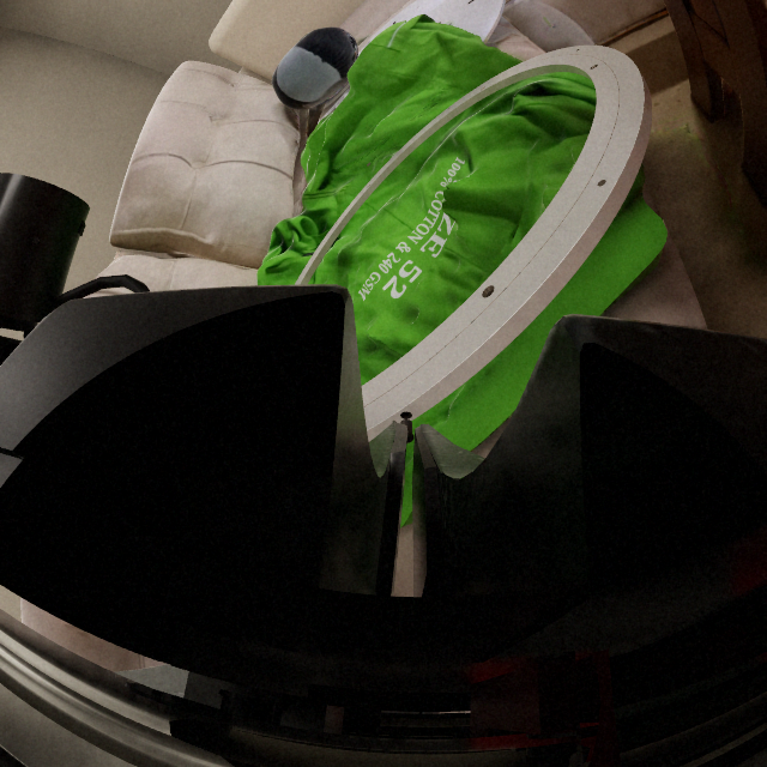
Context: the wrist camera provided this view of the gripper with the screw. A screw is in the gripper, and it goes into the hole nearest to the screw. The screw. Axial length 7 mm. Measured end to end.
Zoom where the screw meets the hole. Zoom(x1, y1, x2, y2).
zoom(340, 350, 460, 470)
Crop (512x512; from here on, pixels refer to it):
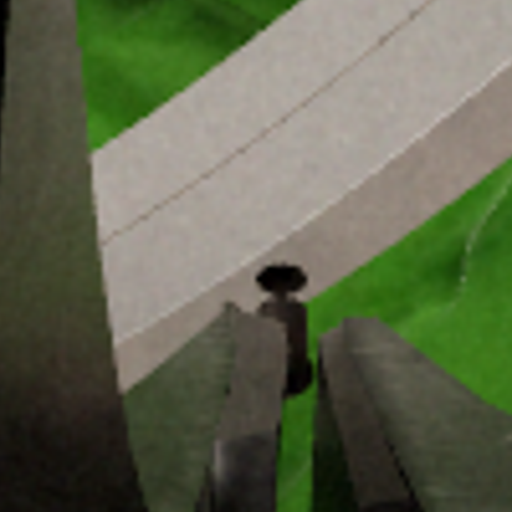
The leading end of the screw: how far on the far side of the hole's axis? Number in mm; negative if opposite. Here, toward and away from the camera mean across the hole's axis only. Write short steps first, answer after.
Leading end at (281, 312), hole at (281, 279)
Gap along the axis ≈ 8.4 mm
Pushed straight in, it lands at (280, 234)
Its miss has a component of 45.8 px nearer to the camera
Scale that way ≈ 7.49 px/mm
Offset = 45.8 / 7.49 = 6.1 mm
Final answer: -6.1
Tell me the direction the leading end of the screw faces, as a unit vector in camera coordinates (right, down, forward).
[0.02, -0.75, 0.66]
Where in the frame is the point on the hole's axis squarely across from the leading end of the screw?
(283, 356)
